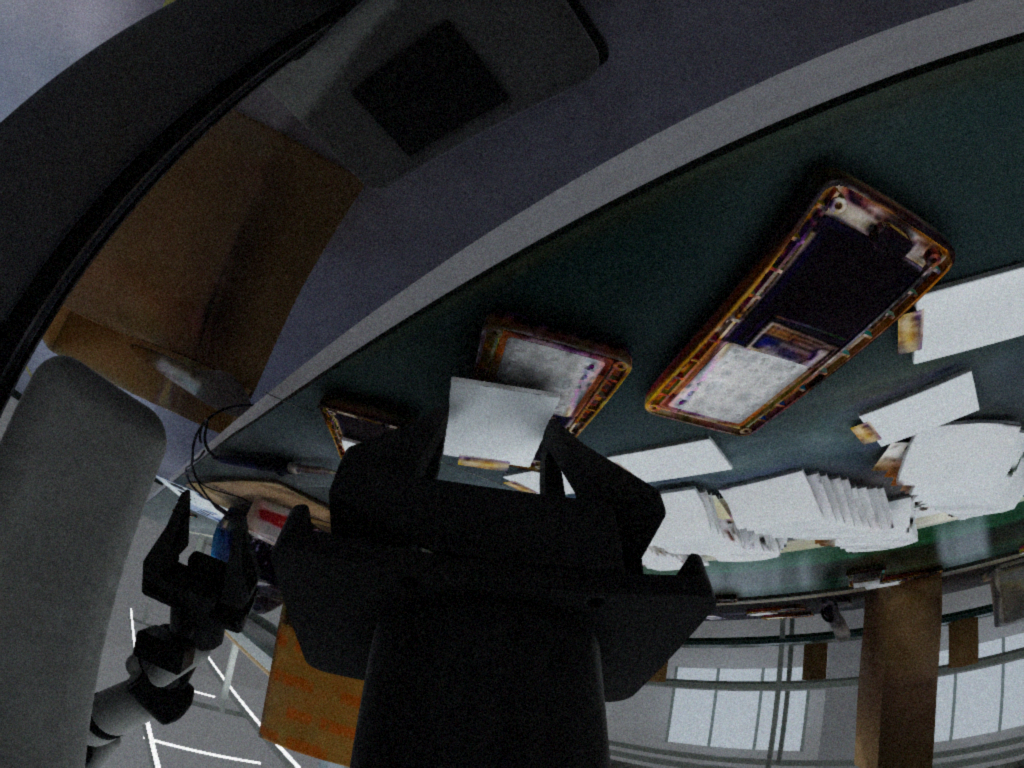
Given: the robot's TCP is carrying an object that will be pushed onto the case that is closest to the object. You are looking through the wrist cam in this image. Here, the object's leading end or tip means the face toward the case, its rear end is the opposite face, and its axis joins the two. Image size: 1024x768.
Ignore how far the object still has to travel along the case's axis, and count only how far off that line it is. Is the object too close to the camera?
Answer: Yes.

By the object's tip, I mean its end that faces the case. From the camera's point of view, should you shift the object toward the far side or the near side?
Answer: The far side

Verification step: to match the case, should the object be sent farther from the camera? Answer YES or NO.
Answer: YES

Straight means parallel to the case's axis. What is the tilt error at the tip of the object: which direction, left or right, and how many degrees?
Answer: Left, 5°

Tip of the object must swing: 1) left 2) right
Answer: 2

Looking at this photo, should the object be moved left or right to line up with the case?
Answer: It should be moved right.

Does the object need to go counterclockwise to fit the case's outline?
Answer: No

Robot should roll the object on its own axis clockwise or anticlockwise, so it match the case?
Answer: clockwise

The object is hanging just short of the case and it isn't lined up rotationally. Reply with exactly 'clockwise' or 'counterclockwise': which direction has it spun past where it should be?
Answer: counterclockwise

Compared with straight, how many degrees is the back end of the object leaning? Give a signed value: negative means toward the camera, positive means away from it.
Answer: -7°

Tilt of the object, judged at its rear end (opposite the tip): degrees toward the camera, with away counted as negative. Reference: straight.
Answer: 7°
